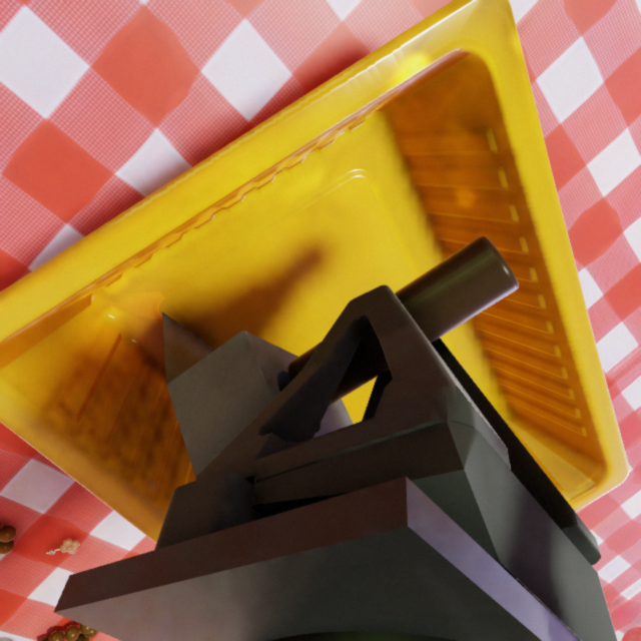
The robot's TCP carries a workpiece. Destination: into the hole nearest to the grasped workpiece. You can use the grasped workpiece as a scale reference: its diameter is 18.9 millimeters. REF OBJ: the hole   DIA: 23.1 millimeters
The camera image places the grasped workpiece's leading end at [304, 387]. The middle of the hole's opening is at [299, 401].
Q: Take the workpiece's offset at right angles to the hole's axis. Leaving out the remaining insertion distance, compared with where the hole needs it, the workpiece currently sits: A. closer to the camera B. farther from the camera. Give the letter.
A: B
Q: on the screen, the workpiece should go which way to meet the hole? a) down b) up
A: a
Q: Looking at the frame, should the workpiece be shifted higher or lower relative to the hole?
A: Lower
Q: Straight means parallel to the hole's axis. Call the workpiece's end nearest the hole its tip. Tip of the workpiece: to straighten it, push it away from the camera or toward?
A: Toward
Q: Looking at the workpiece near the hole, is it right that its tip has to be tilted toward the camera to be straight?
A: Yes
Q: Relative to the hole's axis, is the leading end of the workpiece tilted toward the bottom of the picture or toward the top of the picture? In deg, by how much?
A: Up, 1 degree
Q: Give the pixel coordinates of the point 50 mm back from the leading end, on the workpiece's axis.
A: [433, 304]
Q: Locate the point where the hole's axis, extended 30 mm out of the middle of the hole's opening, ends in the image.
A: [374, 351]
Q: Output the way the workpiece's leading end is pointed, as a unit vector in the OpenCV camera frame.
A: [-0.80, 0.54, 0.27]
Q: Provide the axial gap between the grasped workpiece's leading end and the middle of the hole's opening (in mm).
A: 3 mm
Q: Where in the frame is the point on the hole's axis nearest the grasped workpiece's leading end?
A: [307, 396]
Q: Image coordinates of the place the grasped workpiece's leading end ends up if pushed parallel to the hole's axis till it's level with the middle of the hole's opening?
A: [296, 392]
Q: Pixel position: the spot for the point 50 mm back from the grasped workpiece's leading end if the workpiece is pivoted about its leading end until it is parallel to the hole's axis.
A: [432, 302]
